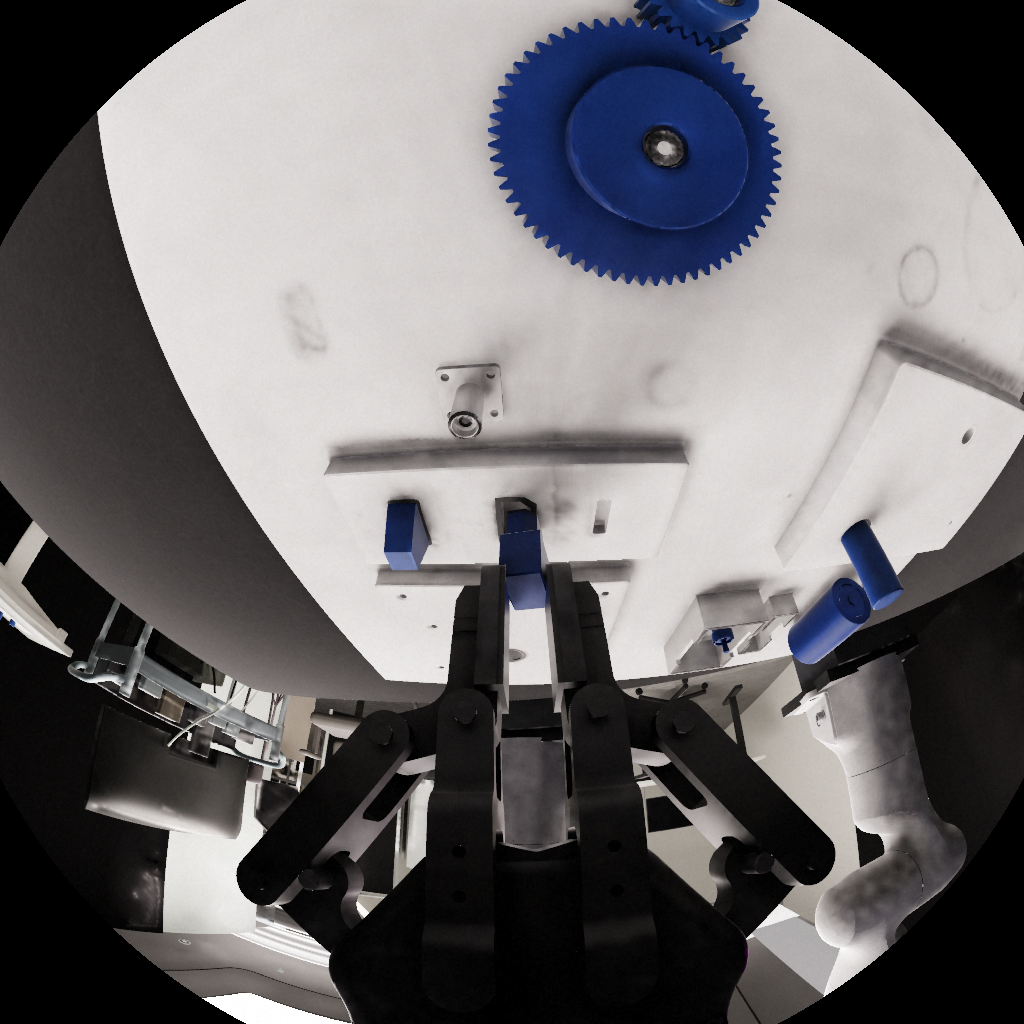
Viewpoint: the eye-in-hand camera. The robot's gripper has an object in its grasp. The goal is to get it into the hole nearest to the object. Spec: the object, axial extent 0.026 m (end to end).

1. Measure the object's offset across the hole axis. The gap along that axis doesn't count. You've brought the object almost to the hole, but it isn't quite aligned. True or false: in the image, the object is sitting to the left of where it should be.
False
